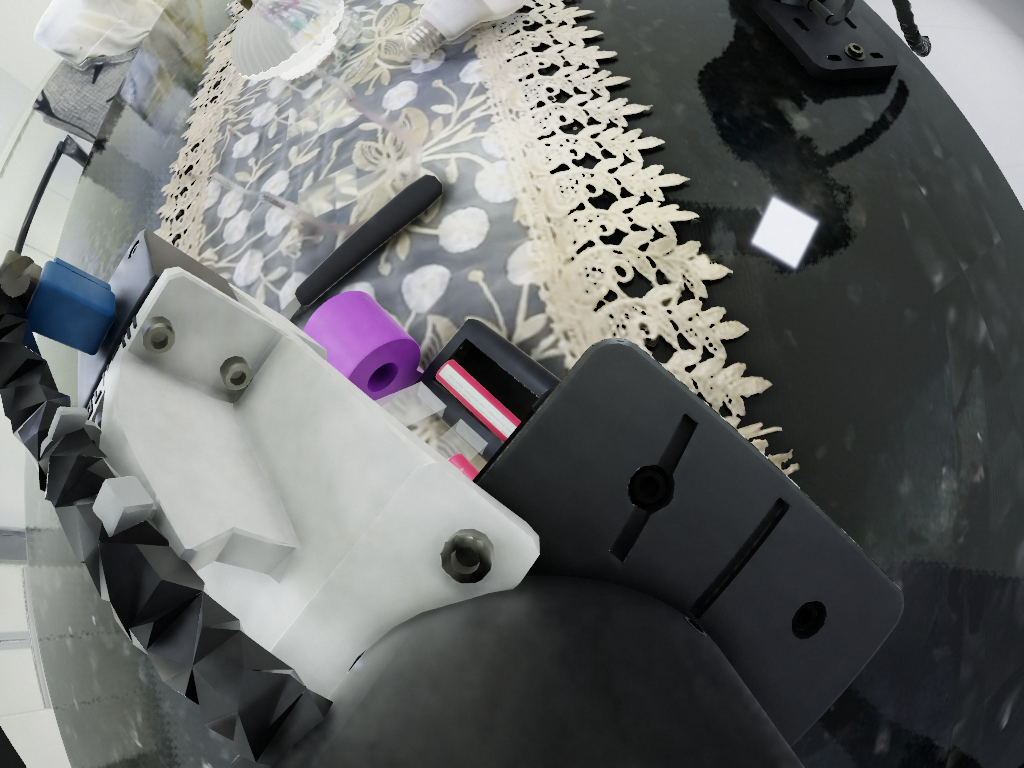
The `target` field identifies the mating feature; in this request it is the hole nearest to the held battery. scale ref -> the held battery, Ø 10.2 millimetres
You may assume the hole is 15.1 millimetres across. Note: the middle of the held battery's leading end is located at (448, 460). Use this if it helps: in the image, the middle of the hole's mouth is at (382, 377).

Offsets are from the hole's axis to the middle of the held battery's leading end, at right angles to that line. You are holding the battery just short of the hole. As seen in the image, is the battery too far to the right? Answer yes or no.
No
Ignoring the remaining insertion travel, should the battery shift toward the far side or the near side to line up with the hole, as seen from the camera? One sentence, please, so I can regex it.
It should shift toward the far side.
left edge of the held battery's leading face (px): (437, 470)
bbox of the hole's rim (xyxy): [367, 362, 398, 391]
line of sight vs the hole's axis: 59°
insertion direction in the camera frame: [-0.69, -0.64, 0.34]
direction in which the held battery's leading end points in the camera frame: [-0.68, -0.65, 0.34]
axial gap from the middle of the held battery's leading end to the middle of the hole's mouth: 47.0 mm
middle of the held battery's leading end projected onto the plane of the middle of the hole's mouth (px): (370, 375)
